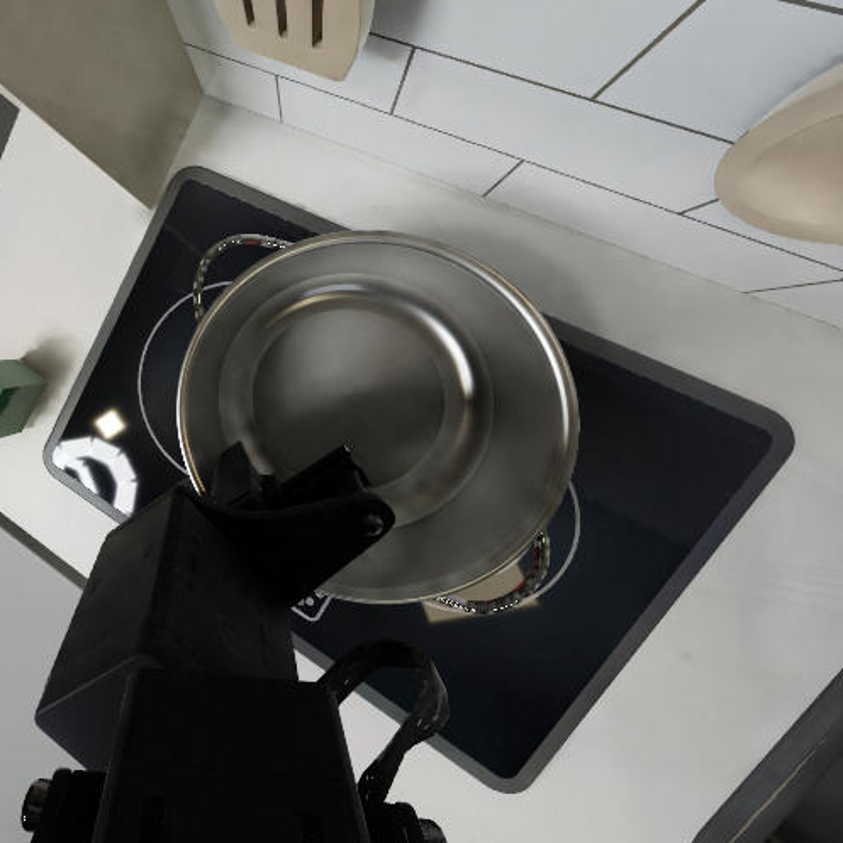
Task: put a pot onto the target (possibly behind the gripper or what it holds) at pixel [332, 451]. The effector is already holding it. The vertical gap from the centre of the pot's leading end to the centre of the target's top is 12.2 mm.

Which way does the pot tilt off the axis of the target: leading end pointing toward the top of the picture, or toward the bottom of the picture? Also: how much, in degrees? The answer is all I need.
Down, 1 deg
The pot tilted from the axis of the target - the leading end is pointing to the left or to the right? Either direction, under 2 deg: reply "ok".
ok
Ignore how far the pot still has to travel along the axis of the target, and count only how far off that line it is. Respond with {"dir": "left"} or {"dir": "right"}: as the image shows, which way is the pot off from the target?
{"dir": "right"}
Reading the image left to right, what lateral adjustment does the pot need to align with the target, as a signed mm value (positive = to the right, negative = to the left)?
-3.4 mm
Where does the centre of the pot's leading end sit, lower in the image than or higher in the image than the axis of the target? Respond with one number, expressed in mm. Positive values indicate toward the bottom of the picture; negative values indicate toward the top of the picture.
-26.5
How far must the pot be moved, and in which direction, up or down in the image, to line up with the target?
26.5 mm down
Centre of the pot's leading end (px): [342, 399]
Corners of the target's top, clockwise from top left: [185, 173], [781, 436], [510, 786], [48, 461]
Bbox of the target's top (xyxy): [48, 173, 781, 786]
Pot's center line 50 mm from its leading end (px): [351, 415]
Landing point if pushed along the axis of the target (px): [340, 396]
